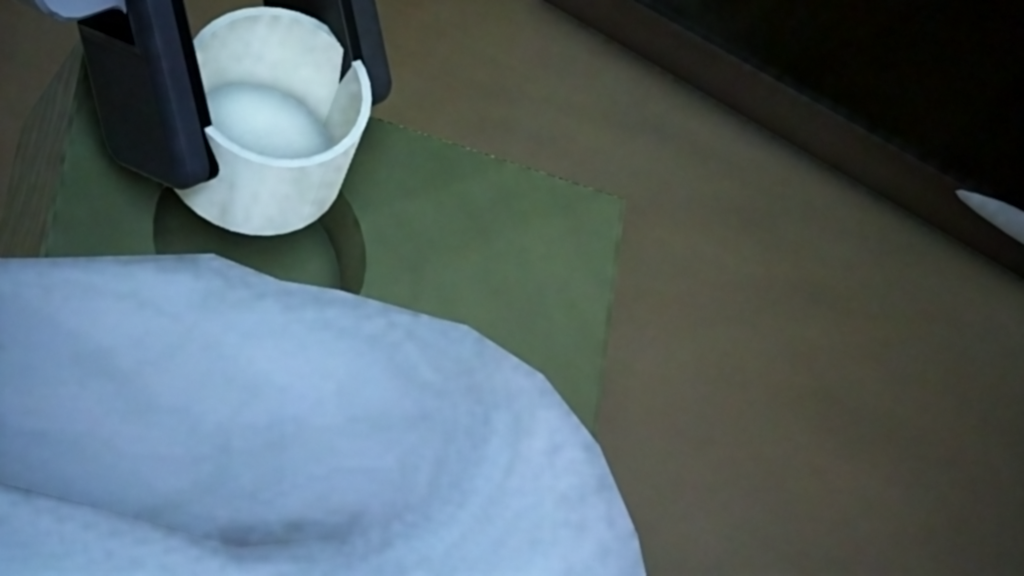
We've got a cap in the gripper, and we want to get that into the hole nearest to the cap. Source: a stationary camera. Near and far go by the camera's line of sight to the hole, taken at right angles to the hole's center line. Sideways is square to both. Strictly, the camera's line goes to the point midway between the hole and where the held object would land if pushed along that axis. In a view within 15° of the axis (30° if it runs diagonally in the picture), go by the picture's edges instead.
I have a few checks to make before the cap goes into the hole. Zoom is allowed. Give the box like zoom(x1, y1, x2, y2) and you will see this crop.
zoom(40, 0, 540, 500)
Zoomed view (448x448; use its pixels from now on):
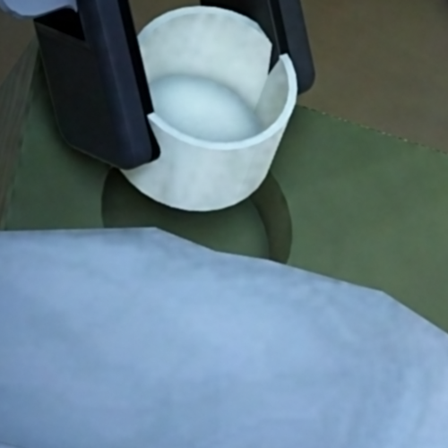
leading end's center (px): (189, 143)
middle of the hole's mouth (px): (197, 218)
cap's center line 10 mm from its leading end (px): (201, 108)
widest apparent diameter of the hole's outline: 202 px
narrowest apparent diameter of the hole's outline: 173 px
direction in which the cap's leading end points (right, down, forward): [-0.26, 0.51, 0.82]
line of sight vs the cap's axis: 35°
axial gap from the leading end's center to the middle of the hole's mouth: 6.5 mm
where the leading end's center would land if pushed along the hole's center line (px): (175, 159)
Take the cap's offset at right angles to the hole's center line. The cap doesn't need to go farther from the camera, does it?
No, it doesn't.
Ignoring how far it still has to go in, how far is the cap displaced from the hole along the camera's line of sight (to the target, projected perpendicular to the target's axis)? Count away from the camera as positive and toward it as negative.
+5.5 mm
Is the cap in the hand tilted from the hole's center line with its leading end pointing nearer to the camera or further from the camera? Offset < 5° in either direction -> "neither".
neither
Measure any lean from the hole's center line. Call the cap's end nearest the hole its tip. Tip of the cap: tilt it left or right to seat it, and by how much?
Left by 11°
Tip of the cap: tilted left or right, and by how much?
Right by 11°
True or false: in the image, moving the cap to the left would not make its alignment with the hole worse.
False
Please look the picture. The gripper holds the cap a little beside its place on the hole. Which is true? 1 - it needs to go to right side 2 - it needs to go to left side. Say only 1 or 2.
1
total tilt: 11°
